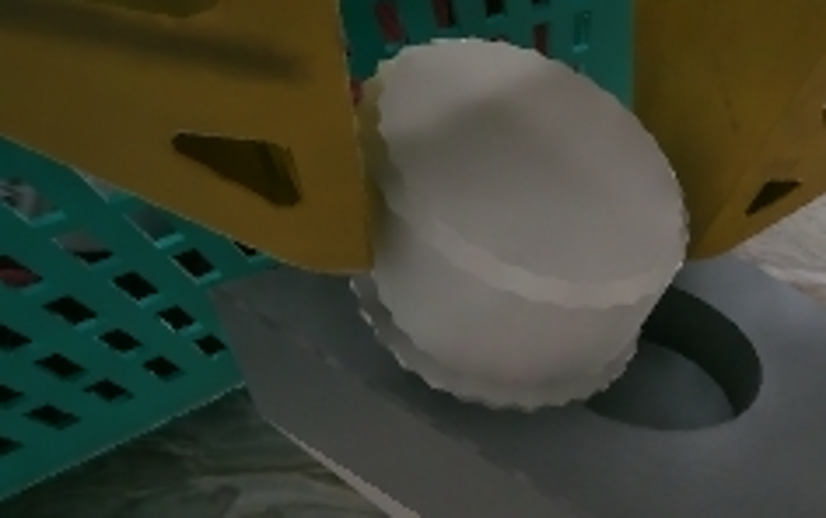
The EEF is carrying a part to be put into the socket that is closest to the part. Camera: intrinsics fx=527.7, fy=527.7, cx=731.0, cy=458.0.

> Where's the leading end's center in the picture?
[512, 291]
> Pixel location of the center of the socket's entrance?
[648, 342]
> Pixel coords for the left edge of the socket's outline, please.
[517, 313]
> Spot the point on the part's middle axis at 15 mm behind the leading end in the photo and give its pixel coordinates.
[537, 205]
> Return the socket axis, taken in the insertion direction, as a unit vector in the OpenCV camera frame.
[-0.32, 0.65, 0.69]
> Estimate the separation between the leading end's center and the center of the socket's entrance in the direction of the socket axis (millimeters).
6.5
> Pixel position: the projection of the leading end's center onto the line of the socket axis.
[657, 304]
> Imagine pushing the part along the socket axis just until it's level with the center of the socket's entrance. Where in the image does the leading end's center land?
[510, 334]
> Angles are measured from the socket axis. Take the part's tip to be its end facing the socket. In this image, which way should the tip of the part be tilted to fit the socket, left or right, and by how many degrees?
Right, 11 degrees
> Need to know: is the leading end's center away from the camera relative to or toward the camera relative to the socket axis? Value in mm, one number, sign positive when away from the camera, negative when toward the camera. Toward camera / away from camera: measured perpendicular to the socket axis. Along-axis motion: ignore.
-4.8
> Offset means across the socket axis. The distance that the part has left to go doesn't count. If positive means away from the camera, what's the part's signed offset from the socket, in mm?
-4.8 mm
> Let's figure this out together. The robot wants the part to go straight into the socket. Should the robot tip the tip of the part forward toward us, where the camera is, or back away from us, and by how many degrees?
Forward toward us, 20 degrees.
